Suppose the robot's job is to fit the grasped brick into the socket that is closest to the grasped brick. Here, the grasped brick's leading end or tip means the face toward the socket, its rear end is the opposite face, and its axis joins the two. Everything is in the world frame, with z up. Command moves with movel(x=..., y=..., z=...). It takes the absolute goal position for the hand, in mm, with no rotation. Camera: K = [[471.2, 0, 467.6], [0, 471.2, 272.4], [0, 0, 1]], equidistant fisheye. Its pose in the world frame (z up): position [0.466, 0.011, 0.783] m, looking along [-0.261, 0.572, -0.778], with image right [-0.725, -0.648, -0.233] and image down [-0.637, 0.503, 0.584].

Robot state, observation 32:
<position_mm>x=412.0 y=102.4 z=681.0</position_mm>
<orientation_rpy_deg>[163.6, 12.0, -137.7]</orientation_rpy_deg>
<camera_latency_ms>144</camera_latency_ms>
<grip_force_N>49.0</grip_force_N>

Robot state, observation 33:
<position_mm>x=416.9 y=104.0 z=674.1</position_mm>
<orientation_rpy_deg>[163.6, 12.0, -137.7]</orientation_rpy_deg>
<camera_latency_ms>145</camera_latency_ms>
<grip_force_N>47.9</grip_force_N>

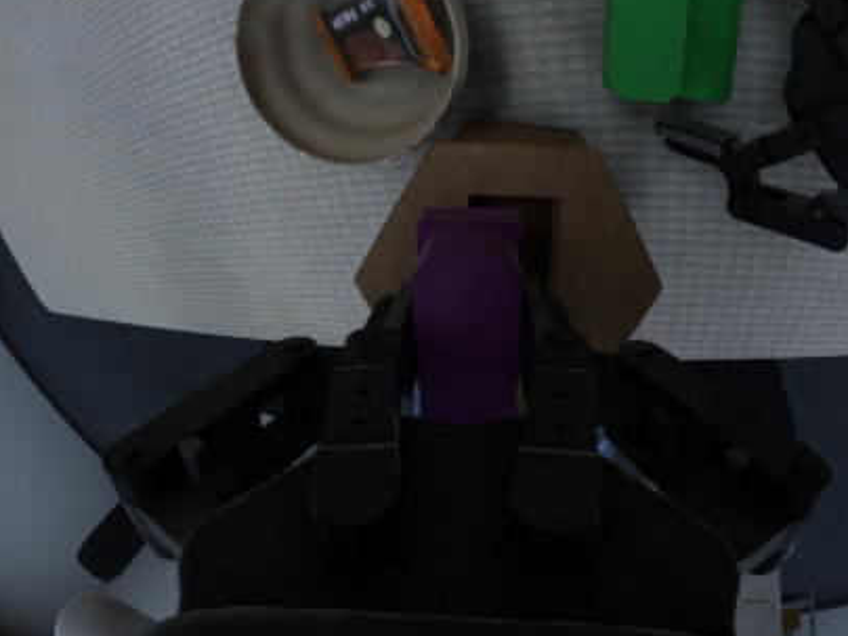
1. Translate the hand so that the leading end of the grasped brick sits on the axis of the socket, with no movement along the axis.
movel(x=406.0, y=94.1, z=671.0)

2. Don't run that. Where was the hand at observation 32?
x=412.0 y=102.4 z=681.0
